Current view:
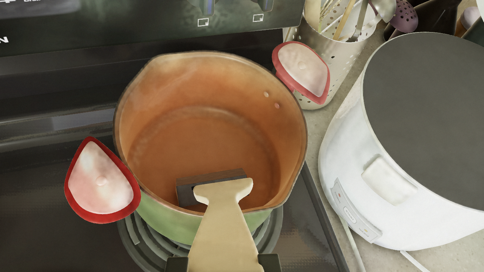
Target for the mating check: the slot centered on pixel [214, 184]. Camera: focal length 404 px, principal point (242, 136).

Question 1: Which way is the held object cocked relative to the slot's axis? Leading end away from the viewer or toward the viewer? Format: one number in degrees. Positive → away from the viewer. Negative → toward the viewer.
10
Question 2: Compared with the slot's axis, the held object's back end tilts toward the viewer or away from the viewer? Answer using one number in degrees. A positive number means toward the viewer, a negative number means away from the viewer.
10
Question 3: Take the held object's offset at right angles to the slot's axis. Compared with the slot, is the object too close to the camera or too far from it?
Too close
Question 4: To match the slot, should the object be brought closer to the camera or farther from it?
Farther
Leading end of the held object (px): (223, 182)
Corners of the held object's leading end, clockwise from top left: (199, 184), (246, 177), (247, 179), (199, 186)
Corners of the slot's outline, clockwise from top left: (191, 186), (237, 179), (238, 182), (191, 190)
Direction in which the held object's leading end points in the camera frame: [-0.04, -0.01, 1.00]
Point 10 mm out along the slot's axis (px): (215, 186)
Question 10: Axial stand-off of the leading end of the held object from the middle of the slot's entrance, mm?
Hard to tell at this size: about 44 to 94 mm. A closer look would settle it.
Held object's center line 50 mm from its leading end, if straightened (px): (229, 197)
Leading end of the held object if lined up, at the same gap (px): (222, 208)
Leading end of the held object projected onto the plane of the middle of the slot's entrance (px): (215, 163)
